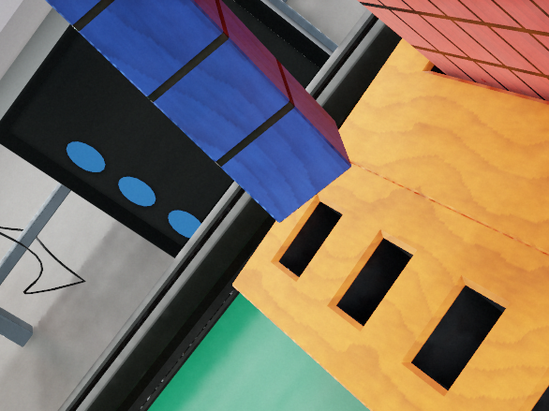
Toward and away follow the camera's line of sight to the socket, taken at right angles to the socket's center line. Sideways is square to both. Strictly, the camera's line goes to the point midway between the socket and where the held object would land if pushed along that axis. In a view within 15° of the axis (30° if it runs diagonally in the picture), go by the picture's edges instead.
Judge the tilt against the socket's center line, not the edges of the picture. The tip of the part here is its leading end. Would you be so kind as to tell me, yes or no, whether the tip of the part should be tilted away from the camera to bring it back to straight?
No
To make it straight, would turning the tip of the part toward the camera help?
Yes
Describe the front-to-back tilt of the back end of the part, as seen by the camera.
Leaning toward the camera
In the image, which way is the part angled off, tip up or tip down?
Tip down
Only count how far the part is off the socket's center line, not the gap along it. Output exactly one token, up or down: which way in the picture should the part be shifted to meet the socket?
down
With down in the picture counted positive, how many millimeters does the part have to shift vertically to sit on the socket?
7 mm
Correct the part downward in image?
Yes
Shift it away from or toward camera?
Toward
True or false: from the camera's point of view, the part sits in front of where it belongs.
False
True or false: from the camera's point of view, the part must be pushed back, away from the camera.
False
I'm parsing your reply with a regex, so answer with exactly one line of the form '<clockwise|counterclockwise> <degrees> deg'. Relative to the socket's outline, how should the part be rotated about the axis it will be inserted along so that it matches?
counterclockwise 21 deg
